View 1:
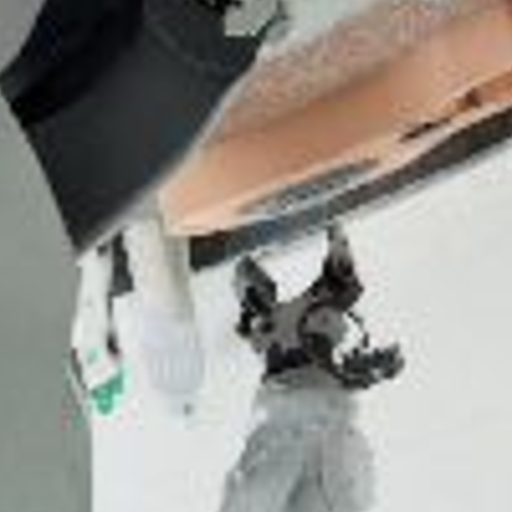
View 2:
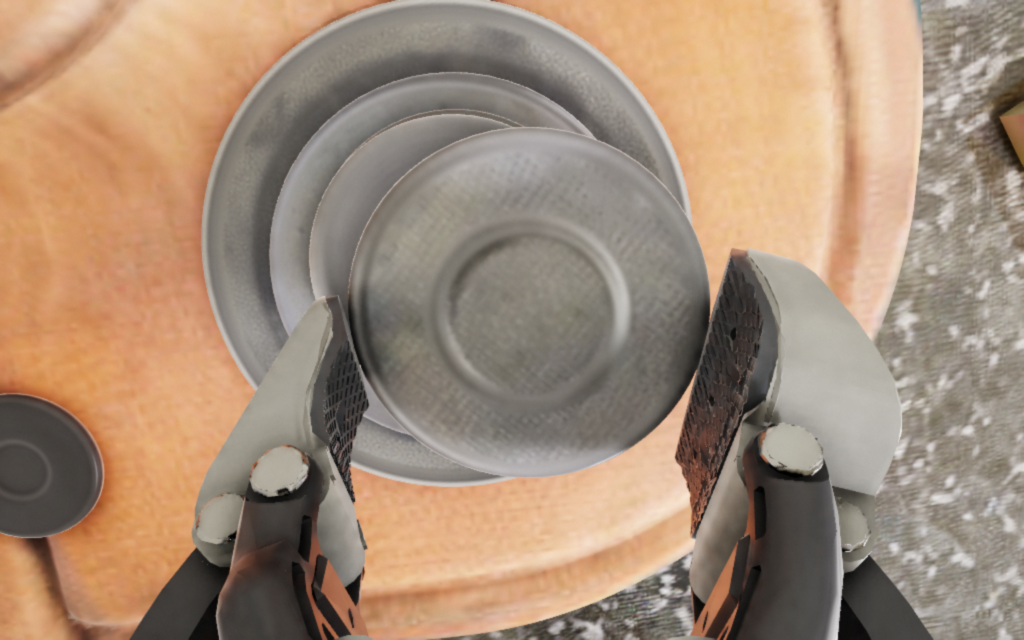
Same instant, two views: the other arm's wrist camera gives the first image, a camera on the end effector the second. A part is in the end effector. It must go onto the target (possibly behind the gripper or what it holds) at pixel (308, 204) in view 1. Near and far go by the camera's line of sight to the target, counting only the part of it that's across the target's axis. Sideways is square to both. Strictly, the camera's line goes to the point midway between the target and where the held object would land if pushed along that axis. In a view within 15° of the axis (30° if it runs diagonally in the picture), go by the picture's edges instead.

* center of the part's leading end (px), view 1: [296, 242]
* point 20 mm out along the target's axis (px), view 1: [313, 225]
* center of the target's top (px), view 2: [456, 267]
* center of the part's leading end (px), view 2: [527, 314]
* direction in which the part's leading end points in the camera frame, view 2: [0.03, -0.28, 0.96]
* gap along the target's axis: 30.7 mm
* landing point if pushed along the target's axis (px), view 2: [519, 290]
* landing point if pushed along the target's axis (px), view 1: [289, 210]
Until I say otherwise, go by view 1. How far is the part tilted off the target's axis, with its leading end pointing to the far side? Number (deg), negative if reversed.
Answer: 5
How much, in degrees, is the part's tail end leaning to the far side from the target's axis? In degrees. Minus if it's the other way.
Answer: -5
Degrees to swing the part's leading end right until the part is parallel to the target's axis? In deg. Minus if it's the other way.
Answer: 3
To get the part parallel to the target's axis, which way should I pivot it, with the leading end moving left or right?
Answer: right
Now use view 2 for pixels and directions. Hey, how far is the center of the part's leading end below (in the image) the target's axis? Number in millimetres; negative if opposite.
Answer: 5.9
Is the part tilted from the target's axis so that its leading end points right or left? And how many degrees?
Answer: right, 4°
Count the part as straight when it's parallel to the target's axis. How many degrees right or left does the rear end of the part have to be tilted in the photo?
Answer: 4° right.
